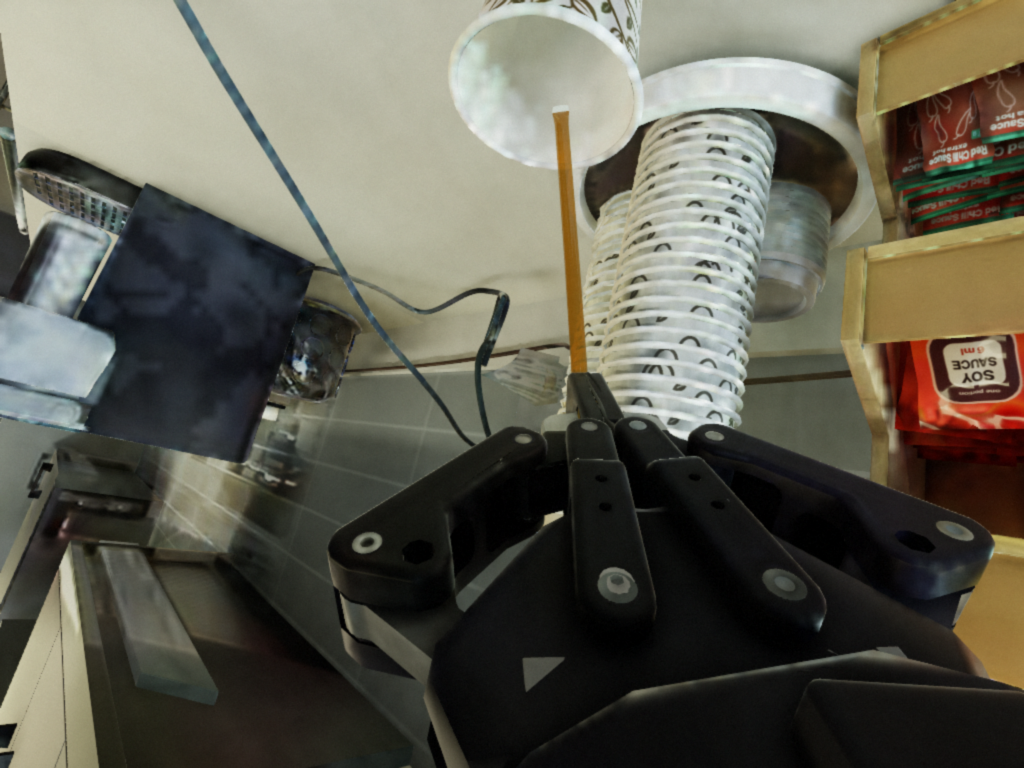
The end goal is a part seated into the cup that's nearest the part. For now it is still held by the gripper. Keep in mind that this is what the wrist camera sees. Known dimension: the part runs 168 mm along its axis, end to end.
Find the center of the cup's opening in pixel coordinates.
[542, 105]

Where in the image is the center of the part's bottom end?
[560, 105]

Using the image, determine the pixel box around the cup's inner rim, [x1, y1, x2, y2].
[454, 17, 635, 167]

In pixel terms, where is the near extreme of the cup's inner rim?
[561, 20]

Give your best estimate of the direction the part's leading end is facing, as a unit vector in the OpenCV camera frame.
[-0.03, -0.96, 0.28]

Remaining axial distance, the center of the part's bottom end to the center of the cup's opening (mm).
3.8 mm

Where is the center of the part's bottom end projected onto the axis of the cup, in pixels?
[541, 111]

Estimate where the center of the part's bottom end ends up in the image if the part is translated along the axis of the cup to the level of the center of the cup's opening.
[561, 98]

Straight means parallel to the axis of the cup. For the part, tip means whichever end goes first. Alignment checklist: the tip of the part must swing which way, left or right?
right

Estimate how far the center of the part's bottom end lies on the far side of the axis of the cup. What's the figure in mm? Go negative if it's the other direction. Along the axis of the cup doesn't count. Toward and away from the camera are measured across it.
-6.7

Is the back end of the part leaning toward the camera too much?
Yes

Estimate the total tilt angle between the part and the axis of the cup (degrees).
15°
